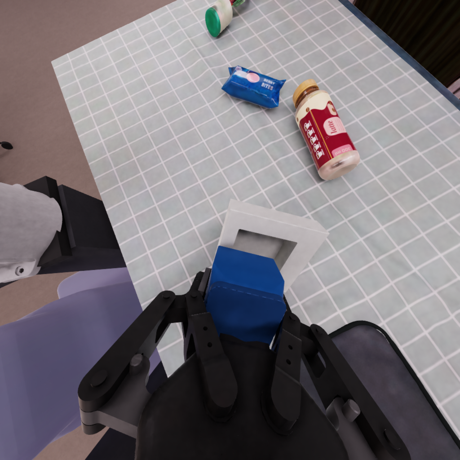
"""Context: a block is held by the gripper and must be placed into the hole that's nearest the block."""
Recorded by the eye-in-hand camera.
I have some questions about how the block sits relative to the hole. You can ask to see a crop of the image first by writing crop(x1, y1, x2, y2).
crop(140, 220, 310, 390)
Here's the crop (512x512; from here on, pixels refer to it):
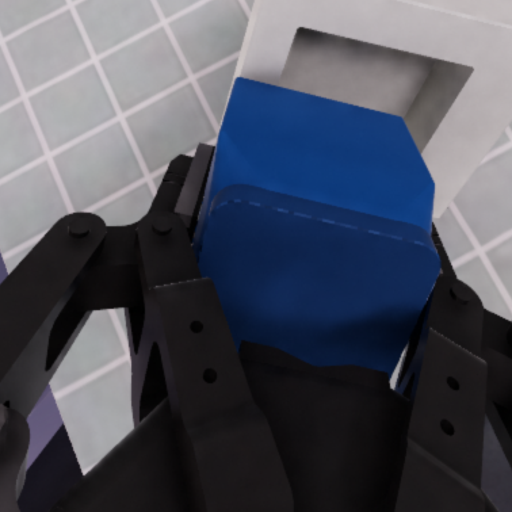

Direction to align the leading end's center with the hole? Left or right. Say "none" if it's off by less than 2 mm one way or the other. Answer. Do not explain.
right

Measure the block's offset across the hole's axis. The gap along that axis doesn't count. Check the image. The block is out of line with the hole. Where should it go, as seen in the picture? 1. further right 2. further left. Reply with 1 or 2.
1

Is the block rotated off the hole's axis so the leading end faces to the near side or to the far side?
far side

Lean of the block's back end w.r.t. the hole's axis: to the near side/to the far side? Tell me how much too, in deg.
15° to the near side

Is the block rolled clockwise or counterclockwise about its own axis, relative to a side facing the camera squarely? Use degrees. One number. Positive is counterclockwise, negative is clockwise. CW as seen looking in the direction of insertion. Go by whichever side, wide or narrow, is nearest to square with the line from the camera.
-16

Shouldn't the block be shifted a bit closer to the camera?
Yes

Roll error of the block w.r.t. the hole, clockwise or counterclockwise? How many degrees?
1° counterclockwise

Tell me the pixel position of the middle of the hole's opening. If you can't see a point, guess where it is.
(355, 115)

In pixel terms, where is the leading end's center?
(297, 168)

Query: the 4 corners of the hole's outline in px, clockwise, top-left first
(297, 26), (475, 67), (400, 185), (252, 156)

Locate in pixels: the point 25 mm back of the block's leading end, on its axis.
(299, 214)

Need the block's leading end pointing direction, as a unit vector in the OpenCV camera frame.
[0.04, -0.30, 0.95]

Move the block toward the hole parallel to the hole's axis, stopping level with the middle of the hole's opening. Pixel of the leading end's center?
(297, 146)
